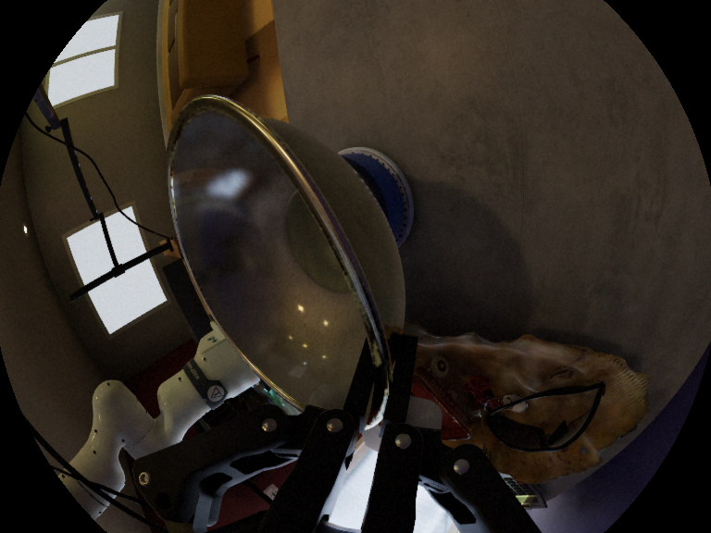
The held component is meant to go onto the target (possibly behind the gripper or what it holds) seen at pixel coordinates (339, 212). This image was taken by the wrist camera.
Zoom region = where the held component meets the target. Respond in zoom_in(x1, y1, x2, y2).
zoom_in(170, 70, 520, 420)
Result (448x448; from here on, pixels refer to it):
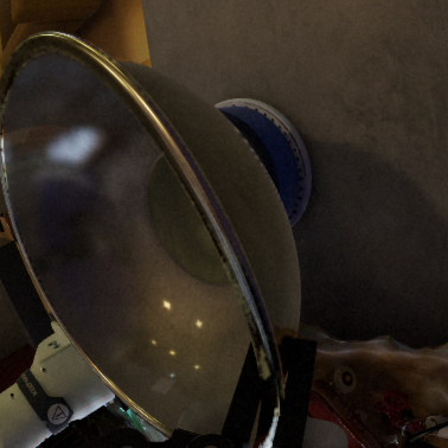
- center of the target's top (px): (216, 182)
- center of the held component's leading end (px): (195, 220)
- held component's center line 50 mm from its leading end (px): (122, 260)
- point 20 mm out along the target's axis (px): (194, 191)
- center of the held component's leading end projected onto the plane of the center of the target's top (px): (234, 200)
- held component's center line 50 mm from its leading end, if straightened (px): (121, 259)
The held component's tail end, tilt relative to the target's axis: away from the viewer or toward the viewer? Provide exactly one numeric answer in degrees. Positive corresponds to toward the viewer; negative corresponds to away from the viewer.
0
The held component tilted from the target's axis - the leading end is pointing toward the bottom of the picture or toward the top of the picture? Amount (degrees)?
up, 1°
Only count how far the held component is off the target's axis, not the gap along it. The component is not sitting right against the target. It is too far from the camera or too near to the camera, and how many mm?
Too near to the camera, by 8.0 mm.
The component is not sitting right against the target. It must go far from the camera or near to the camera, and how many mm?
Far from the camera, by 8.0 mm.
